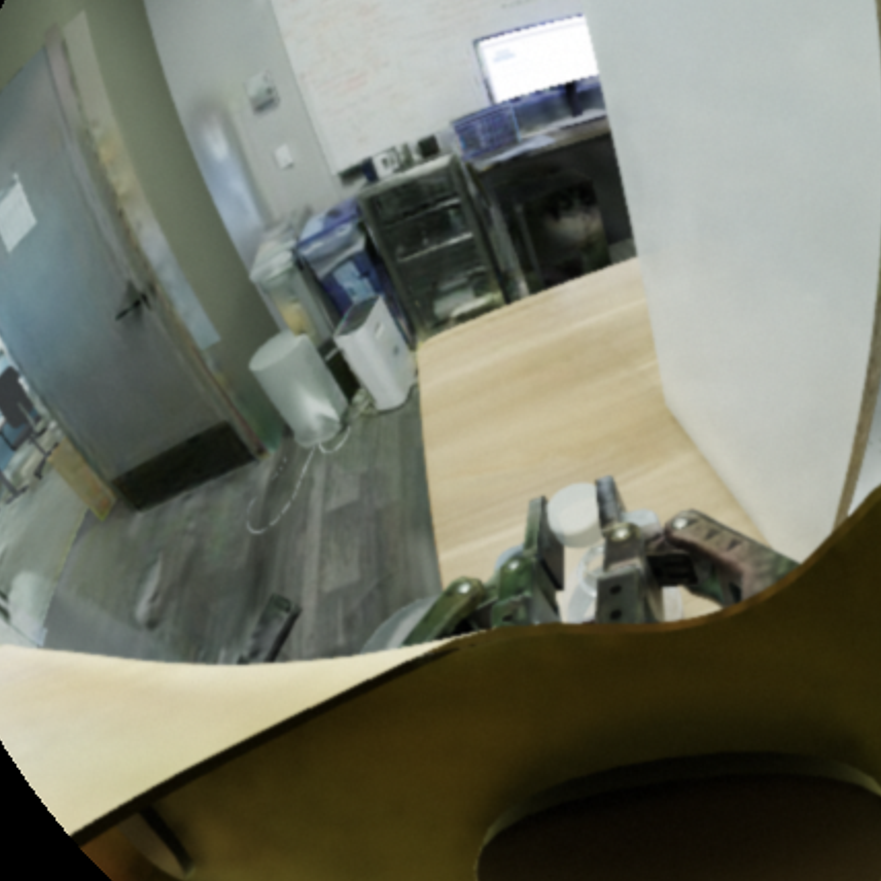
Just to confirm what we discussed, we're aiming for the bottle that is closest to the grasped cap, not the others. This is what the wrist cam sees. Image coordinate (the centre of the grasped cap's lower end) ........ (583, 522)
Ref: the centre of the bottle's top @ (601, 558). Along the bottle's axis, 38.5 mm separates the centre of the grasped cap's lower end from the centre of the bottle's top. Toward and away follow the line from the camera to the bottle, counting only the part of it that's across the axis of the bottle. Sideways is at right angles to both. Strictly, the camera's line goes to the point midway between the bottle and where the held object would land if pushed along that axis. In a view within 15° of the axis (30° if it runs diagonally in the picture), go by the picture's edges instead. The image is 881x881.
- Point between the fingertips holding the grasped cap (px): (578, 503)
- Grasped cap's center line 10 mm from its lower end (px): (574, 508)
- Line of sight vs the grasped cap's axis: 41°
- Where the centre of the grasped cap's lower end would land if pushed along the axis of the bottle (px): (603, 566)
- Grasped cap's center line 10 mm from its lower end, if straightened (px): (577, 508)

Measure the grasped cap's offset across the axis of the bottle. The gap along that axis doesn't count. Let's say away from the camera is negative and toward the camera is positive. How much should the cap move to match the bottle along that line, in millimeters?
-5 mm

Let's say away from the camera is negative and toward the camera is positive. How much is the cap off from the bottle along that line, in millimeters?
+5 mm
